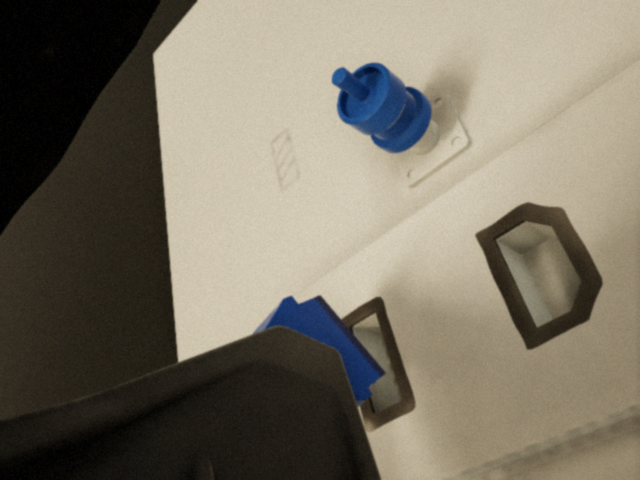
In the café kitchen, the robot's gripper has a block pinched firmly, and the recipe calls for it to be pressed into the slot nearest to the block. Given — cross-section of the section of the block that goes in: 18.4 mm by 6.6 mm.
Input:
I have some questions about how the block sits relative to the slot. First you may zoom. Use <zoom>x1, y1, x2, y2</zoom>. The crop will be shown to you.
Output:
<zoom>280, 250, 490, 460</zoom>
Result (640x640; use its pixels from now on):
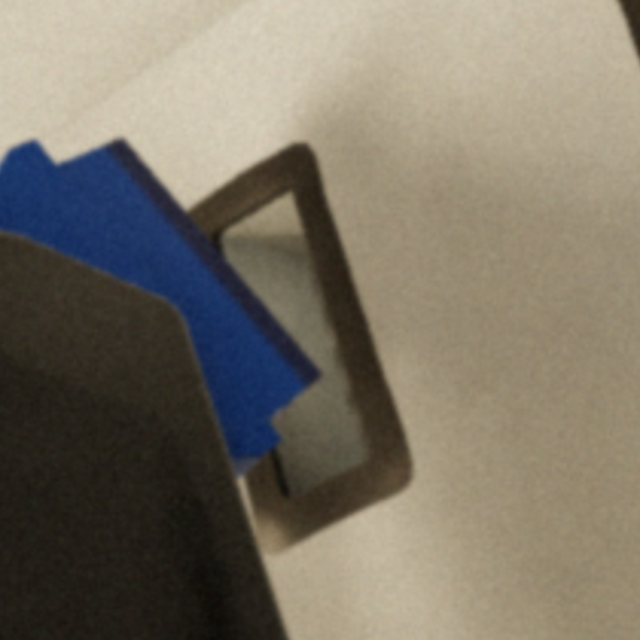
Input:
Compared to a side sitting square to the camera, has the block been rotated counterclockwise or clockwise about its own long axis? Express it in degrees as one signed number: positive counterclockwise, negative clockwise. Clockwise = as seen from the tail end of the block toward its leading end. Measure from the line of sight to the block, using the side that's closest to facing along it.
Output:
+11
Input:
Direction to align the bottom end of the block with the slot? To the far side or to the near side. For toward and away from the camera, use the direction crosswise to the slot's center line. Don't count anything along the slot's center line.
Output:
Far side
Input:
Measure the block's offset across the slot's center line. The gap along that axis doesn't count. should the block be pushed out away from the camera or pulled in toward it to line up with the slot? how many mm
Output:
pushed out away from the camera, 2.0 mm
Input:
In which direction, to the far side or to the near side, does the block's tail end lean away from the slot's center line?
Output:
Near side
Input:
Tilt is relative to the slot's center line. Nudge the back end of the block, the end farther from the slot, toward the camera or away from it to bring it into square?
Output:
Away from it
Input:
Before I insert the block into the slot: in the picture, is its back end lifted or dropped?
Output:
Dropped
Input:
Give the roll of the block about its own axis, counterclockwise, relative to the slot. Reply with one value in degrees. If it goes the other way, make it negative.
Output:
+11
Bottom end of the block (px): (187, 285)
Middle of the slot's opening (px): (286, 338)
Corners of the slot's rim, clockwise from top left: (209, 231), (290, 182), (373, 458), (282, 503)
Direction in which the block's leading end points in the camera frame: [0.51, -0.13, 0.85]
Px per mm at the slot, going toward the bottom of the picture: 15.5
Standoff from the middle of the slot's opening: 12.7 mm
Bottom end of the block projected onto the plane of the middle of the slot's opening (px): (315, 317)
